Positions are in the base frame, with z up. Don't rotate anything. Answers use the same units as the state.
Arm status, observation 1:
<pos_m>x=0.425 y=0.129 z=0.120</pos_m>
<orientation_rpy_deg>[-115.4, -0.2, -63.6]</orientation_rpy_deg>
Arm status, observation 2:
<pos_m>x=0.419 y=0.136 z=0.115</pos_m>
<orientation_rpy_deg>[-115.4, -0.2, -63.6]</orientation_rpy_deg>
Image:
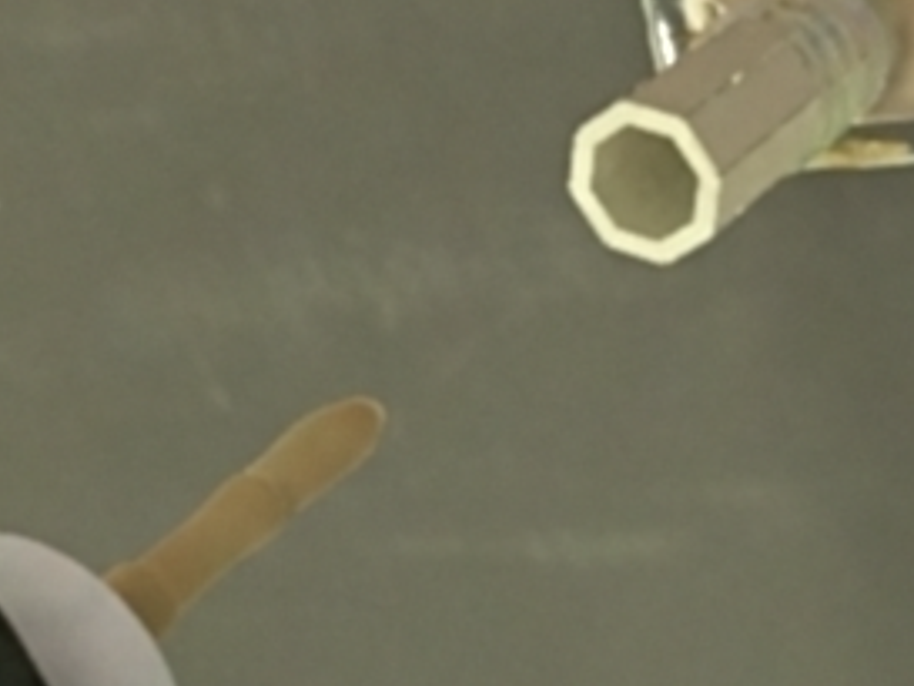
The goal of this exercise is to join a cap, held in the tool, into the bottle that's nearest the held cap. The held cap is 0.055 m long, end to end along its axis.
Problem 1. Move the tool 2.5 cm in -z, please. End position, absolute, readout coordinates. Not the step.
x=0.419 y=0.136 z=0.090
